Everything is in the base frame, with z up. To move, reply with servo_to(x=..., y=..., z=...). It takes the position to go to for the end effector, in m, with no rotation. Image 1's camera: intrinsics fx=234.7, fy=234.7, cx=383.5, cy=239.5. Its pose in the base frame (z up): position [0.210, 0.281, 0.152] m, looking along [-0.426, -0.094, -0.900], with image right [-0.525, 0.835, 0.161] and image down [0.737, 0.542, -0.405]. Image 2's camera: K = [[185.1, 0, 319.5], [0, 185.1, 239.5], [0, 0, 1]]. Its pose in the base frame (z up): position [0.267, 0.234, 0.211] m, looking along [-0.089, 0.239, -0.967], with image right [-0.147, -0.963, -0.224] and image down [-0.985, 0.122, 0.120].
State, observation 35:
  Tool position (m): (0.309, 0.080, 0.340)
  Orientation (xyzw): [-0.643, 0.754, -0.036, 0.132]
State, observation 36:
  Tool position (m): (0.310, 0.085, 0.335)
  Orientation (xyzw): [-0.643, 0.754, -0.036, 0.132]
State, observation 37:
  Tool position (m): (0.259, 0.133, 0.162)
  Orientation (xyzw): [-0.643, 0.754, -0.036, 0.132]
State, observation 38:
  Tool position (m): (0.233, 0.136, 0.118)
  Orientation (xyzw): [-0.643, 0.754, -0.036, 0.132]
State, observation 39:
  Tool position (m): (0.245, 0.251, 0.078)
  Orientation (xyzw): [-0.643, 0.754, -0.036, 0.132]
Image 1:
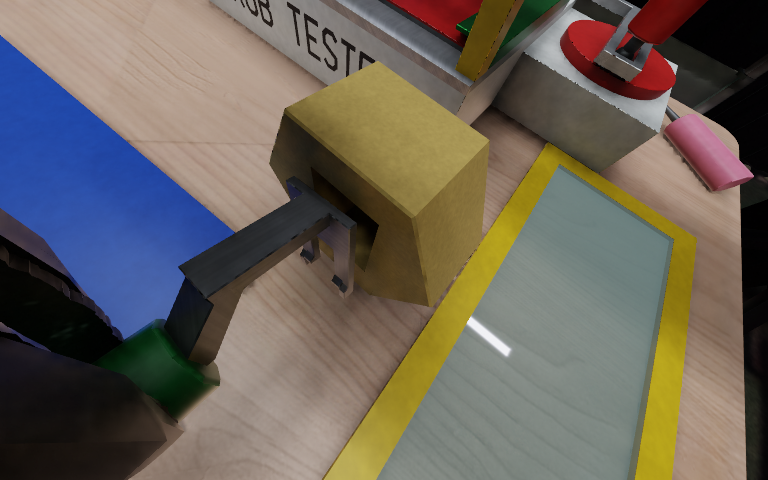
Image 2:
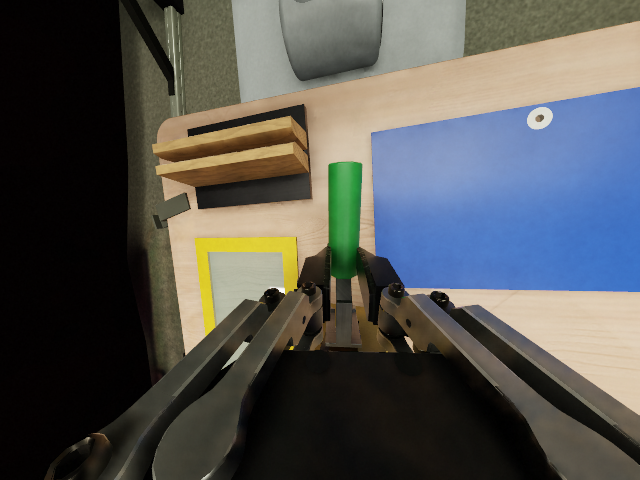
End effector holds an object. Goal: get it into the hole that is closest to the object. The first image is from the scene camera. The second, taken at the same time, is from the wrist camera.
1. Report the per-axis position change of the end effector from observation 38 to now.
(0.012, 0.115, -0.040)

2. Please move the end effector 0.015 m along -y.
servo_to(x=0.245, y=0.236, z=0.078)

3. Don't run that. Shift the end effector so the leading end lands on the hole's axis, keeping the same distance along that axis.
servo_to(x=0.245, y=0.251, z=0.078)

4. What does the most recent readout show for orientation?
[-0.643, 0.754, -0.036, 0.132]
